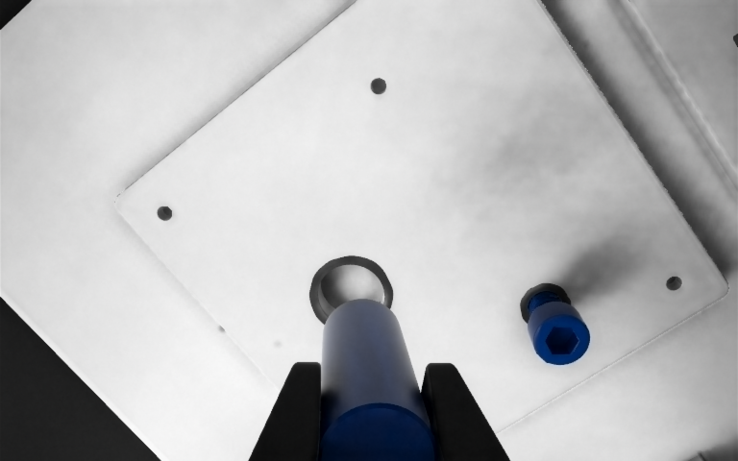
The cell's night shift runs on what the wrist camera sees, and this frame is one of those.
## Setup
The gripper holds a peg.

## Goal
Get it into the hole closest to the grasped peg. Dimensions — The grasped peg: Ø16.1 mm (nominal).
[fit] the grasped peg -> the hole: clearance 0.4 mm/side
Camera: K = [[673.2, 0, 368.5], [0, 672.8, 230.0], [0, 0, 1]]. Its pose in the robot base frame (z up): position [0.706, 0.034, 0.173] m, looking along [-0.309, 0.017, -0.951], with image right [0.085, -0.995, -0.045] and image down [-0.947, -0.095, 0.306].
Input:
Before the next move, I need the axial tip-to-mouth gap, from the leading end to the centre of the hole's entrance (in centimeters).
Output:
3.38 cm
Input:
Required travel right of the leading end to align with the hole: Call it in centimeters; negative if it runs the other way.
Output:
-0.38
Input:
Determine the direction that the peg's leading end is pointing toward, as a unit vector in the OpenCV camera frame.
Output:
[-0.05, -0.18, 0.98]
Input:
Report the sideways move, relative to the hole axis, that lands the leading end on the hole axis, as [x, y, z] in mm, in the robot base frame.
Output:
[-6.2, 4.2, 0.0]
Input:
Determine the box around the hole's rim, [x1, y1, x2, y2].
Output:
[317, 265, 384, 326]
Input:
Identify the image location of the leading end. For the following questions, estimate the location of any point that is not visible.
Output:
[362, 336]
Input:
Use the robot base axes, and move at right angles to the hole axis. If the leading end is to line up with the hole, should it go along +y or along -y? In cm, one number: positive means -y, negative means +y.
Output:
-0.42
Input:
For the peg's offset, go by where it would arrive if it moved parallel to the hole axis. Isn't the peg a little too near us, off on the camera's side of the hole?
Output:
Yes
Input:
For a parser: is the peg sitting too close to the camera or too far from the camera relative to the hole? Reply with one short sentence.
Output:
It is too close to the camera.
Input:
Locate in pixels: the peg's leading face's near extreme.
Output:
[367, 298]
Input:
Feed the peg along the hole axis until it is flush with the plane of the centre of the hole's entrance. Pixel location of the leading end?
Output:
[369, 275]
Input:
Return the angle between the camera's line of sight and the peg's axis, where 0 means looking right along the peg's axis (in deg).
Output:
20°
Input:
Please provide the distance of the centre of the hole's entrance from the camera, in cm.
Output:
17.3 cm
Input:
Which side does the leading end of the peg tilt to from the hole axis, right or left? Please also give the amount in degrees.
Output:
left, 5°
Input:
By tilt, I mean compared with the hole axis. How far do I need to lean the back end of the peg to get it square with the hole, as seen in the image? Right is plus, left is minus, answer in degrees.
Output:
-5°
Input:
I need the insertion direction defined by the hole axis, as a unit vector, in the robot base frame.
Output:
[0.00, 0.00, -1.00]
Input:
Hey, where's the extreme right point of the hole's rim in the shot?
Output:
[384, 300]
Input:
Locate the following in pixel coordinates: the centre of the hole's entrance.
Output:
[351, 295]
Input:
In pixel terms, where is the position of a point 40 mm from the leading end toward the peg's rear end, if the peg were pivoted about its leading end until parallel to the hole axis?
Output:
[347, 458]
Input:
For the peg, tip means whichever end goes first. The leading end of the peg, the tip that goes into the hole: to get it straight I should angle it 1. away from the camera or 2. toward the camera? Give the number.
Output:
2
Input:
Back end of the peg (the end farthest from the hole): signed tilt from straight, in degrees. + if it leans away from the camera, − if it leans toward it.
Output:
-8°
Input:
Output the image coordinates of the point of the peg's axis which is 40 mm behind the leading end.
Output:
[373, 428]
